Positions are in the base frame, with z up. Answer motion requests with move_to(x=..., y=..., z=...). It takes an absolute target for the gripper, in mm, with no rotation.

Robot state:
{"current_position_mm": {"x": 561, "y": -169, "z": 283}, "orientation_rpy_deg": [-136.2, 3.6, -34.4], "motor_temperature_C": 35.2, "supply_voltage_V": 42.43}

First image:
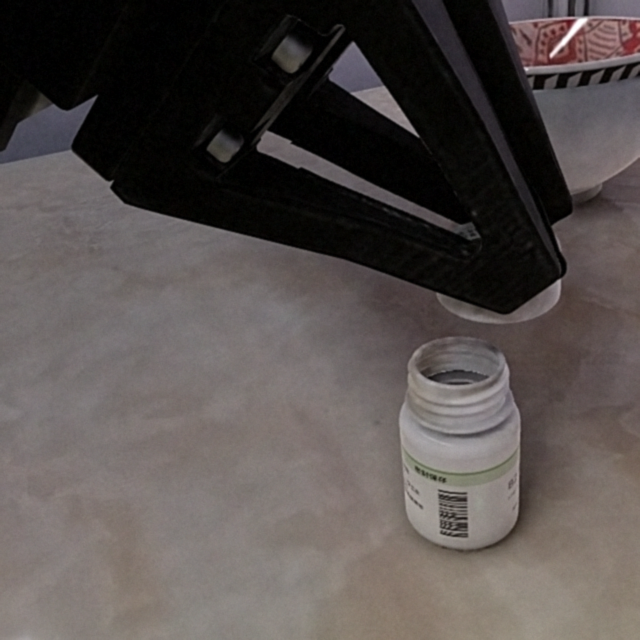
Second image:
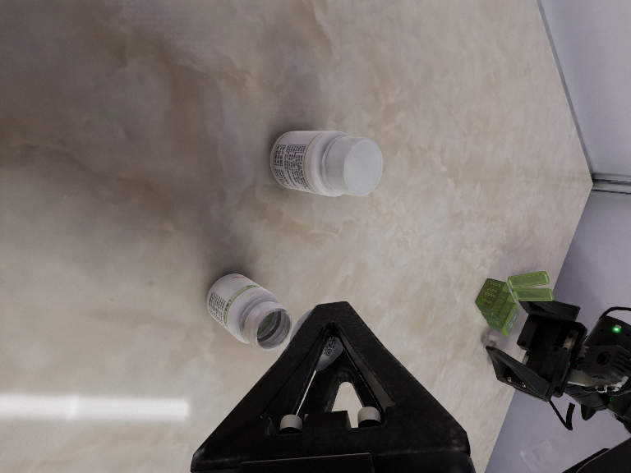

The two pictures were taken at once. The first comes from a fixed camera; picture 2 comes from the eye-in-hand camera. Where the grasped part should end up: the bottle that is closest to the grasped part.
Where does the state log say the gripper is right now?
{"x": 561, "y": -169, "z": 283}

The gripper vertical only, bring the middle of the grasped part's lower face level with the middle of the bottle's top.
move_to(x=561, y=-169, z=264)

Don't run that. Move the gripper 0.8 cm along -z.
move_to(x=561, y=-169, z=275)
